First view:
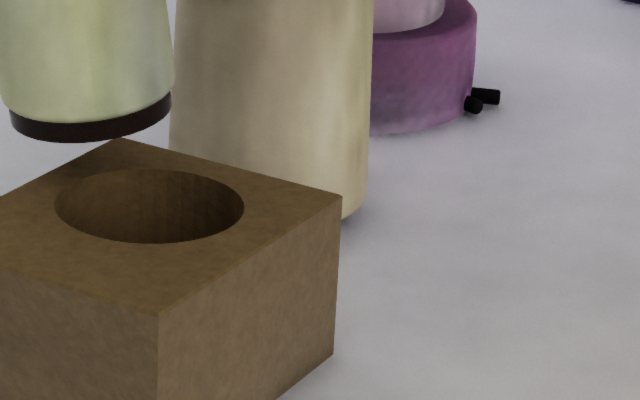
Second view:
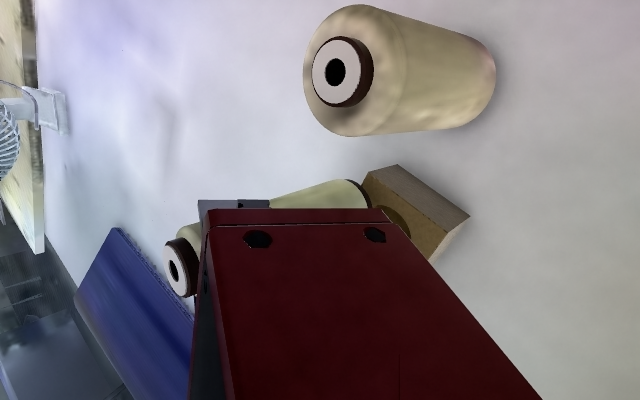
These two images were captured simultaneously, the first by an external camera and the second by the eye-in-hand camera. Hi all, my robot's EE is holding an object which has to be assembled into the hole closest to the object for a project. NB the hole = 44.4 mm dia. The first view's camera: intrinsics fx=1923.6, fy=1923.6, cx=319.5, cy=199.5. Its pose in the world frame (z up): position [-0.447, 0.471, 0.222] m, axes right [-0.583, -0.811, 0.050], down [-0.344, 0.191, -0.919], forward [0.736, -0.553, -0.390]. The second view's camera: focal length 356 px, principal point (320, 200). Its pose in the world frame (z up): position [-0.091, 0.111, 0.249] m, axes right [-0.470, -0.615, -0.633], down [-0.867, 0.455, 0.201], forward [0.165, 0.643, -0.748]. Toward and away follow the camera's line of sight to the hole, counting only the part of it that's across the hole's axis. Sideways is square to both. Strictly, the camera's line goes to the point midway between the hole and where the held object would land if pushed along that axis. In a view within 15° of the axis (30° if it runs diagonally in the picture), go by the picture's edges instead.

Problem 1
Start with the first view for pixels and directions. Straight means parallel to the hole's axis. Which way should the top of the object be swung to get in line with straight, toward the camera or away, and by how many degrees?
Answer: Away from the camera, 2°
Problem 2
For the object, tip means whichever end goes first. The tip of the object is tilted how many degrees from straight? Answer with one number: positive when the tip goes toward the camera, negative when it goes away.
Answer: -2°
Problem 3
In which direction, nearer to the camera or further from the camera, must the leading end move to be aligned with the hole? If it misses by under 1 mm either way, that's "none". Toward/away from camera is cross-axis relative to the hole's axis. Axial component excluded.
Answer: Nearer
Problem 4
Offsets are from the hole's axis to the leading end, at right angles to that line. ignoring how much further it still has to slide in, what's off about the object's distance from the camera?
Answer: it's too far
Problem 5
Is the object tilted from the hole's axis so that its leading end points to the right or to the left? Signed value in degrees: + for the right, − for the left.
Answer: 7
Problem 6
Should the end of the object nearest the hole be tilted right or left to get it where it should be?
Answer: left
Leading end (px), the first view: (91, 110)
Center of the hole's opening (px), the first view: (149, 204)
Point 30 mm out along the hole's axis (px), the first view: (151, 83)
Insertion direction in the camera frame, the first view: [-0.05, 0.92, 0.39]
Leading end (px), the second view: (349, 207)
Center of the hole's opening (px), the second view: (381, 236)
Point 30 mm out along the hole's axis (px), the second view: (357, 249)
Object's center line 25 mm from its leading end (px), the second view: (323, 217)
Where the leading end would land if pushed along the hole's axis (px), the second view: (361, 203)
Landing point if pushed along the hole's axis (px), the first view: (91, 167)
